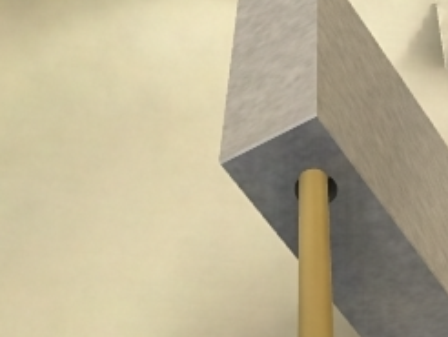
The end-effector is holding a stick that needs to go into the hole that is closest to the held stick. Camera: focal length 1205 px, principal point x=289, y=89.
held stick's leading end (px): x=313, y=177
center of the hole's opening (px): x=315, y=189
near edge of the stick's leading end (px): x=313, y=167
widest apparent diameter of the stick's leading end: 28 px
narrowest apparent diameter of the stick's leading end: 19 px
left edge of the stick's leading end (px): x=299, y=177
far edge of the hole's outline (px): x=315, y=206
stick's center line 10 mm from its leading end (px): x=314, y=235
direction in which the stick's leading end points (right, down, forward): [0.00, -0.68, 0.73]
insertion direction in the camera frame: [0.02, -0.55, 0.83]
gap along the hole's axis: 3.0 mm
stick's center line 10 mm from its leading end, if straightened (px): x=312, y=225
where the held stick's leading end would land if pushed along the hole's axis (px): x=313, y=163
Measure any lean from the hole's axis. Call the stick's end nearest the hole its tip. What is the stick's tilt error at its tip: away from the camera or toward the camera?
The tip is off by 10° toward the camera.
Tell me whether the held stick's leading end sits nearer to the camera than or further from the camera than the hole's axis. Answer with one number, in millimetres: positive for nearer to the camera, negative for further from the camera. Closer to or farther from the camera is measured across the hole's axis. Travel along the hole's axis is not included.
4.4
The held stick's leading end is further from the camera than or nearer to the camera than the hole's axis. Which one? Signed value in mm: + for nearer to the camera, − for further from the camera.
4.4
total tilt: 10°
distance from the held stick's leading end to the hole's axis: 4.5 mm
